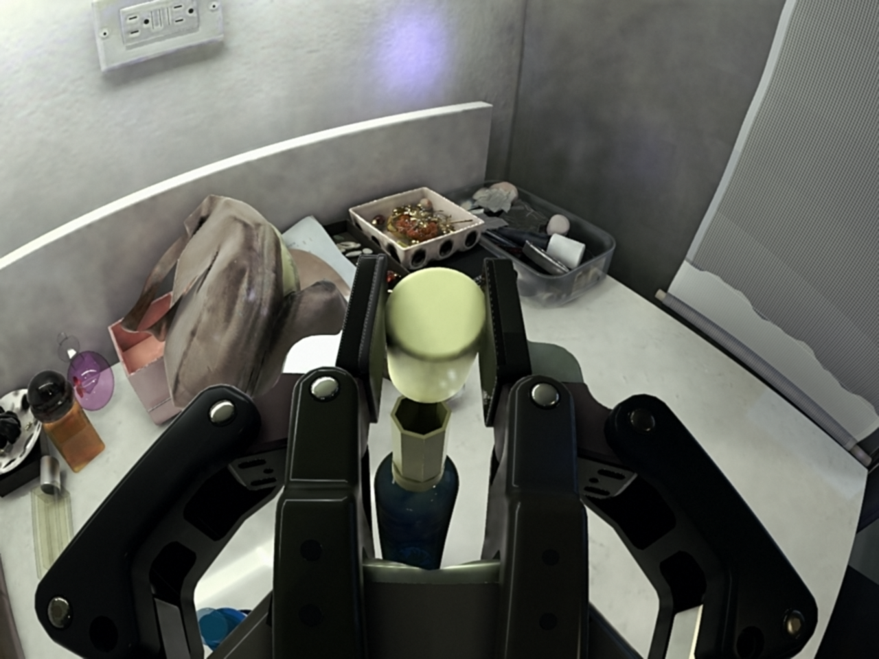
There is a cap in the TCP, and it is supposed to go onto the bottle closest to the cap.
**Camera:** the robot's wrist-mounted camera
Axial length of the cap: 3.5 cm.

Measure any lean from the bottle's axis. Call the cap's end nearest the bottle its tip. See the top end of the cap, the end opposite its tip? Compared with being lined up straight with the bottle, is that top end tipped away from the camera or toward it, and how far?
Toward the camera, 22 degrees.
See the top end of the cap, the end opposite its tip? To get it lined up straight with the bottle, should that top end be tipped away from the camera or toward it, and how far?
Away from the camera, 22 degrees.
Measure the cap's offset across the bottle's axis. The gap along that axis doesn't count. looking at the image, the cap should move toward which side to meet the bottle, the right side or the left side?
the left side
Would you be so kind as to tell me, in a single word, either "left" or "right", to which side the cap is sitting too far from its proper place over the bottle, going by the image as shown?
right
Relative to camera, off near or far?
Far
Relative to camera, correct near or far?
Near
